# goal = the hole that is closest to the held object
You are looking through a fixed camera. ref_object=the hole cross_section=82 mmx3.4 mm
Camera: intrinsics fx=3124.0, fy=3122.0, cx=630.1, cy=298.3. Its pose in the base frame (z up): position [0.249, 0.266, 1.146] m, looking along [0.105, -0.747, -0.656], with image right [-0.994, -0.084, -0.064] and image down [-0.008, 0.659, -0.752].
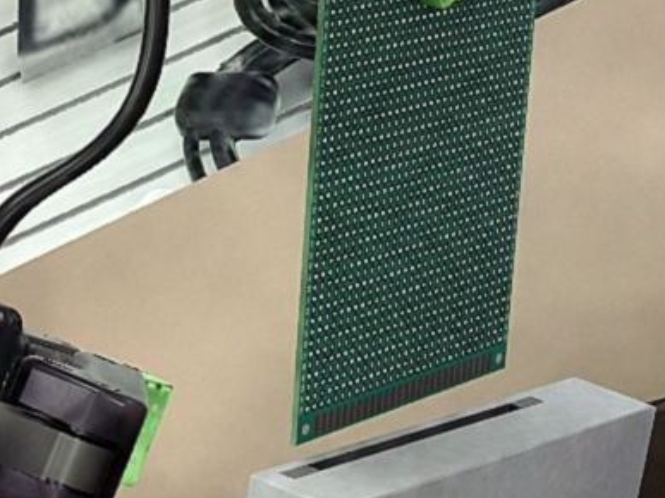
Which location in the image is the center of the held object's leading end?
(402,405)
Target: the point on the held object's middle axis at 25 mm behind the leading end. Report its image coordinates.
(410,301)
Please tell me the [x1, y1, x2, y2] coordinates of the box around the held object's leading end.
[289, 366, 505, 446]
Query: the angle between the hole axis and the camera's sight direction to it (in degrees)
71
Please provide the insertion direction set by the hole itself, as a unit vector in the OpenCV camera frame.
[-0.19, 0.94, 0.27]
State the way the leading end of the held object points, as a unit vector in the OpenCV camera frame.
[-0.09, 0.95, 0.29]
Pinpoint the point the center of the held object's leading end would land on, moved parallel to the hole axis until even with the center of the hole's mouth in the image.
(398,425)
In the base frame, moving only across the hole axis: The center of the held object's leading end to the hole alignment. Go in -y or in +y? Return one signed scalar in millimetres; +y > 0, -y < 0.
+4
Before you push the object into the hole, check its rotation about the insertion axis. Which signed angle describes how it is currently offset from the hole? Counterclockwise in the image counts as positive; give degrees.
-2°
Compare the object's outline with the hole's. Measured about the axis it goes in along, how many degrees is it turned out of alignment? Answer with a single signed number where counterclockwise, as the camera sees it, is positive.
-2 degrees
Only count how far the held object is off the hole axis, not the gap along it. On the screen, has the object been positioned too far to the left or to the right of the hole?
It has been positioned too far to the left.
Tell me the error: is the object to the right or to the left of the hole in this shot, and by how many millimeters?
To the left, 5 millimeters
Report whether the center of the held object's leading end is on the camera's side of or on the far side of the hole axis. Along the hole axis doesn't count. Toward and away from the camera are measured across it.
Far side
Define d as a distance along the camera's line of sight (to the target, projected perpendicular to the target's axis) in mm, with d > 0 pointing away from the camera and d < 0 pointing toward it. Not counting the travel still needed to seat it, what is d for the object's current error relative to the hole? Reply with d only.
4
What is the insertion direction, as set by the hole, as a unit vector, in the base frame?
[0.21, 0.44, -0.87]
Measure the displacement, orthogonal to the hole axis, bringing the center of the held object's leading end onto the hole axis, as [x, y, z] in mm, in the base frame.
[-5.5, 3.8, 0.6]
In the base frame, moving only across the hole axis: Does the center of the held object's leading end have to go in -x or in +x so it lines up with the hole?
-x
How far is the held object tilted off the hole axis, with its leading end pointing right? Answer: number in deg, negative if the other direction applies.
+6
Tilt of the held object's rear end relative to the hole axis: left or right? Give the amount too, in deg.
6° left
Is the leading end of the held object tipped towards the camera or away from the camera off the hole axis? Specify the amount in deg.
1° away
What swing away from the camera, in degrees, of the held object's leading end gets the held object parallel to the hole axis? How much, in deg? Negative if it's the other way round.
-1
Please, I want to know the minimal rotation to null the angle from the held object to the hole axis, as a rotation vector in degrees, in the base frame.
[2, -5, -2]
